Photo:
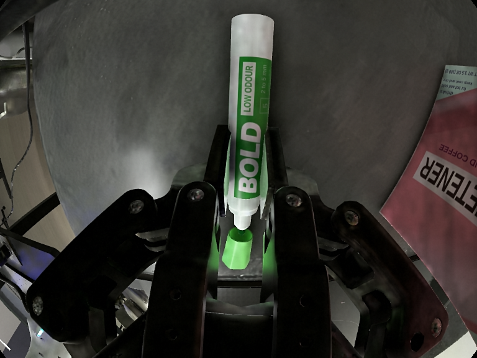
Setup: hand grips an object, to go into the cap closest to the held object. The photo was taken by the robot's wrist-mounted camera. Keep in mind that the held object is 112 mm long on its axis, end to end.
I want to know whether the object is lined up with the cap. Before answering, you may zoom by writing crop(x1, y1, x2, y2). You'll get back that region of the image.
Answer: crop(180, 190, 280, 290)
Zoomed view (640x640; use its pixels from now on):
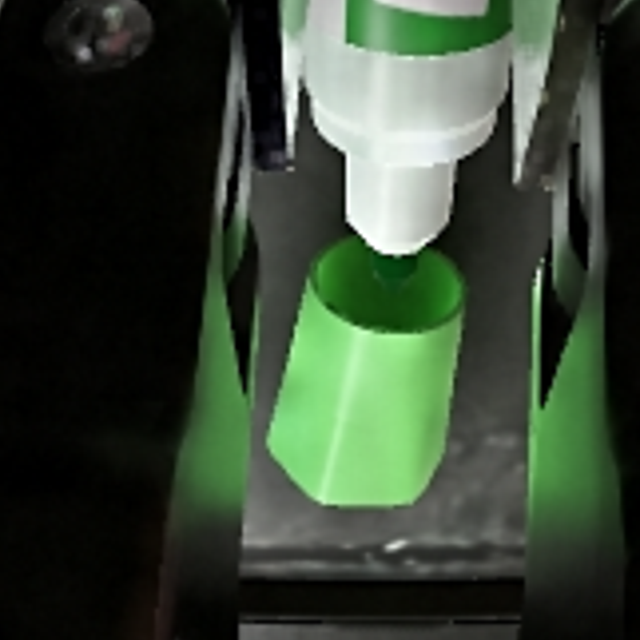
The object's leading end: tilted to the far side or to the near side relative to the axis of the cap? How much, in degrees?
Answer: 1° to the far side
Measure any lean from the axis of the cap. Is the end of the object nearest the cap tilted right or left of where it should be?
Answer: right
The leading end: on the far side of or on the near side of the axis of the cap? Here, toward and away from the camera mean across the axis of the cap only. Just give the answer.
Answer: Near side
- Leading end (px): (392, 288)
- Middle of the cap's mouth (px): (388, 281)
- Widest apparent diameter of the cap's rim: 144 px
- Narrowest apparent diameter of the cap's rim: 90 px
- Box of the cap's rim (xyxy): [316, 237, 459, 329]
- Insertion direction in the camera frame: [-0.14, 0.90, 0.40]
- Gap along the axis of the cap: 0.002 m
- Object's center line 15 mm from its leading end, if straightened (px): (418, 155)
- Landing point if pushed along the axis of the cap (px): (389, 305)
